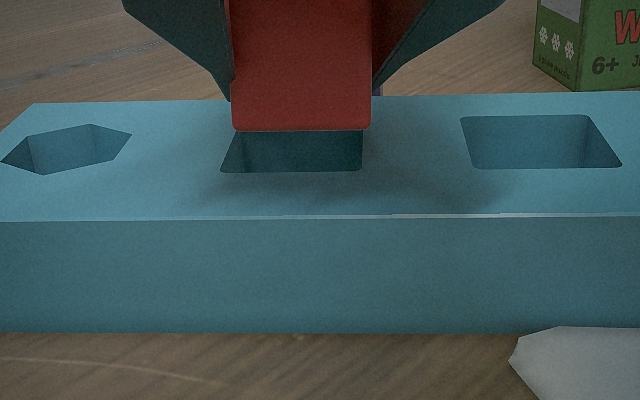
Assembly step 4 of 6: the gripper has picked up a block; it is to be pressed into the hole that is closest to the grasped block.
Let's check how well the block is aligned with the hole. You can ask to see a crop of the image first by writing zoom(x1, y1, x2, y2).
zoom(160, 0, 470, 310)
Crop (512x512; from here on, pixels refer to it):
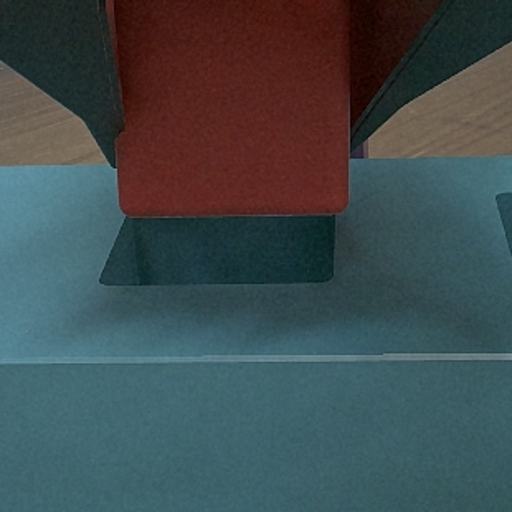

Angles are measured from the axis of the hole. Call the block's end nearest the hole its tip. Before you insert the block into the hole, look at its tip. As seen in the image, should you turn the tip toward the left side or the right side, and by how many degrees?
The right side, 2 degrees

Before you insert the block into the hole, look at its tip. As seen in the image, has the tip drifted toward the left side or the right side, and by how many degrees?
The left side, 2 degrees

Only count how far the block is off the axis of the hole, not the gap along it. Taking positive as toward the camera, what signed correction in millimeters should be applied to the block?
+6.1 mm

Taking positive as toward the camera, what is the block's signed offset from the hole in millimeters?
-6.1 mm

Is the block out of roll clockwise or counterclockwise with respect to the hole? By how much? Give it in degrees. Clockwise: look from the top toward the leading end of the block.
Counterclockwise, 2°

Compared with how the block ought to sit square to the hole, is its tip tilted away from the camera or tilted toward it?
Toward it

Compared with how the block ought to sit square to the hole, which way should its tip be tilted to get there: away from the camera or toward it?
Away from the camera

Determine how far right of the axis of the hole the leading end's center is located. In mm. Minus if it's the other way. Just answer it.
+3.2

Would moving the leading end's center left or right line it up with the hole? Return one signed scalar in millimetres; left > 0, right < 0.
+3.2

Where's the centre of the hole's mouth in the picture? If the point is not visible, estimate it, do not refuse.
[224, 237]

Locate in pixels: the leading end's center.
[238, 193]

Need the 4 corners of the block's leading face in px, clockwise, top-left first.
[145, 173], [340, 170], [348, 217], [119, 220]

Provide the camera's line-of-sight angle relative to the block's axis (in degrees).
77°

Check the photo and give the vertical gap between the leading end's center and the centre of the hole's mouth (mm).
6.4 mm

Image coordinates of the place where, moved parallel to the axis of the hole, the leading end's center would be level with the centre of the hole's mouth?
[240, 224]
